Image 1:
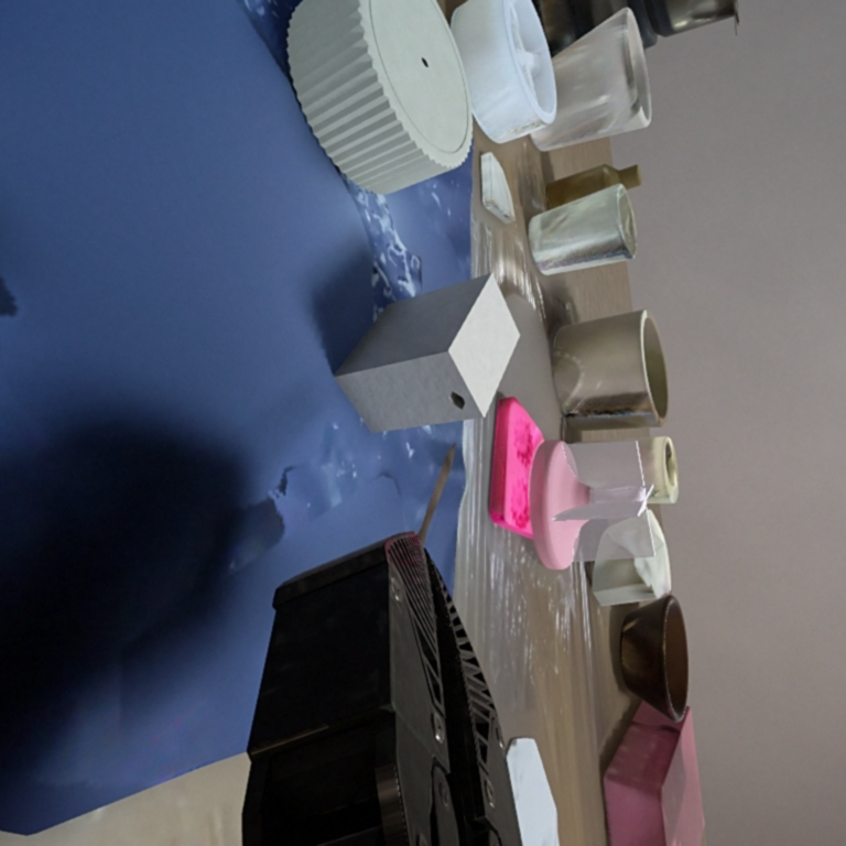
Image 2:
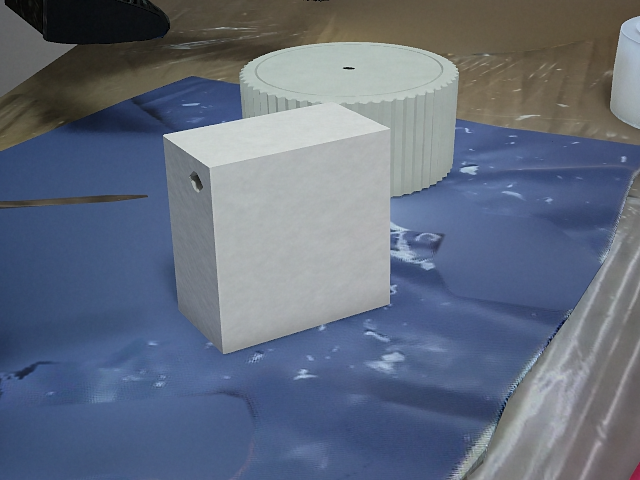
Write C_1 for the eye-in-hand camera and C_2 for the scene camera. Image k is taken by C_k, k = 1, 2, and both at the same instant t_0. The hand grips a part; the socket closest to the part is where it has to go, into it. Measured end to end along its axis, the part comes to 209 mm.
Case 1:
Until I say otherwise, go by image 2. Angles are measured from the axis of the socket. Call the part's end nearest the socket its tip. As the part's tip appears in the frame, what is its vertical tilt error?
Tip tilted down

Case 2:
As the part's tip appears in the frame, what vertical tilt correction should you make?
Tip tilted up

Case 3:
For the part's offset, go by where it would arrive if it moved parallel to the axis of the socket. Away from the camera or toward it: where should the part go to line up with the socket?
Away from it

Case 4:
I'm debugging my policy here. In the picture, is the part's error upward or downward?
Downward

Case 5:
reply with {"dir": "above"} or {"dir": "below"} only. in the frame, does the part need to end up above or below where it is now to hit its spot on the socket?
{"dir": "above"}
